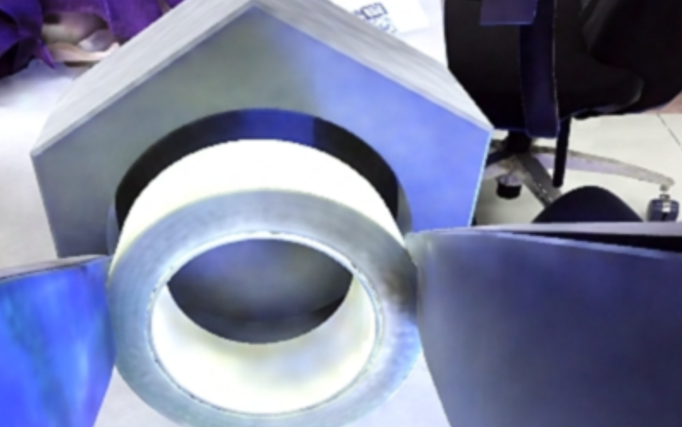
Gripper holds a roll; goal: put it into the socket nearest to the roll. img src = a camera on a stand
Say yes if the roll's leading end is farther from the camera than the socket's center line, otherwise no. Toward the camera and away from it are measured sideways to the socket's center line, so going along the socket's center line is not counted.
yes
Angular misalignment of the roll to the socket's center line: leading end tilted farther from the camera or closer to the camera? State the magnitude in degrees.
5° farther
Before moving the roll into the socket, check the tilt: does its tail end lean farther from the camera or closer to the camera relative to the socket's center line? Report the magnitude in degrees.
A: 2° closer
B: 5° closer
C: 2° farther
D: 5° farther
B
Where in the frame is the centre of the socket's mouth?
(258, 251)
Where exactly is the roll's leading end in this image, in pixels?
(258, 270)
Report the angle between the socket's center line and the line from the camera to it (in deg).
35
